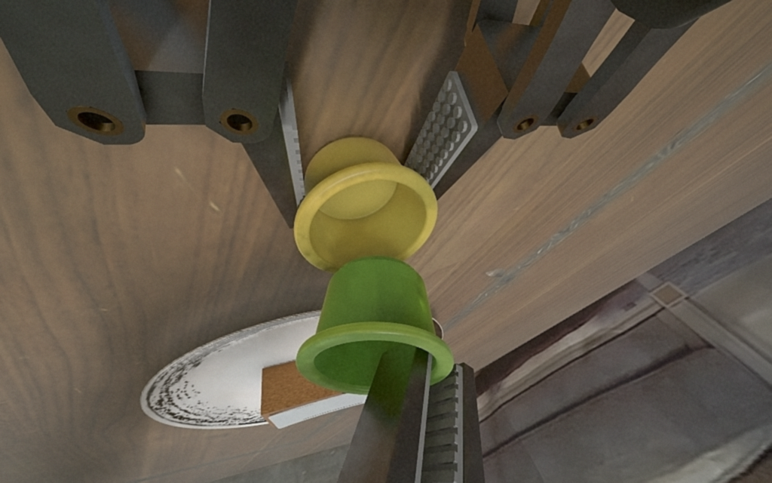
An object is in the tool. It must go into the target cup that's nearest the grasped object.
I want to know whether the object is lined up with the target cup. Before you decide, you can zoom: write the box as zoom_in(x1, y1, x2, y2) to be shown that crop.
zoom_in(200, 90, 510, 400)
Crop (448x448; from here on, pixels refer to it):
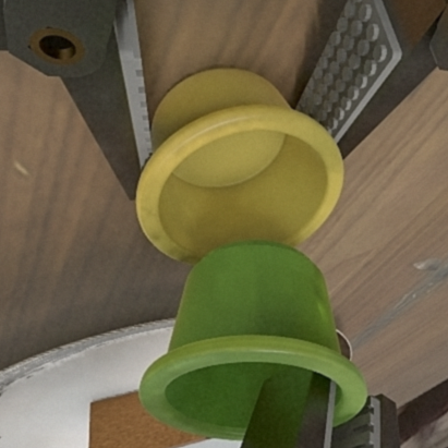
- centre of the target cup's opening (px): (247,206)
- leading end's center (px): (256,282)
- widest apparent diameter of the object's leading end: 126 px
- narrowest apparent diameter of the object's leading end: 77 px
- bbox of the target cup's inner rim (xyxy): [158, 131, 328, 261]
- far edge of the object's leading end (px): (266,316)
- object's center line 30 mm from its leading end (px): (254,386)
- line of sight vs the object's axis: 53°
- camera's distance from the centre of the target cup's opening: 9.8 cm
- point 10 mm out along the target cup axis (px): (257,234)
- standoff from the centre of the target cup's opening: 8.8 mm
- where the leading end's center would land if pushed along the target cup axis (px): (249,258)
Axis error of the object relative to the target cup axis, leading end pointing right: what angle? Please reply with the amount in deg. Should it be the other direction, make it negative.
15
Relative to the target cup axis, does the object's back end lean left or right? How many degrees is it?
left, 15°
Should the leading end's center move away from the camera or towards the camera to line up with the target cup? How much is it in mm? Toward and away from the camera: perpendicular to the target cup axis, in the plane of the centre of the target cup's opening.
towards, 22.3 mm
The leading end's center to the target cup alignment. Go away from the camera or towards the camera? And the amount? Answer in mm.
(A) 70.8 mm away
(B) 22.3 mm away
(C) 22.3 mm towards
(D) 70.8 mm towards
C
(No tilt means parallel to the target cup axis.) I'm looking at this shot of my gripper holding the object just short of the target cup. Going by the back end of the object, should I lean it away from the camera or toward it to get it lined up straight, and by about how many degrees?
Away from the camera, 7°
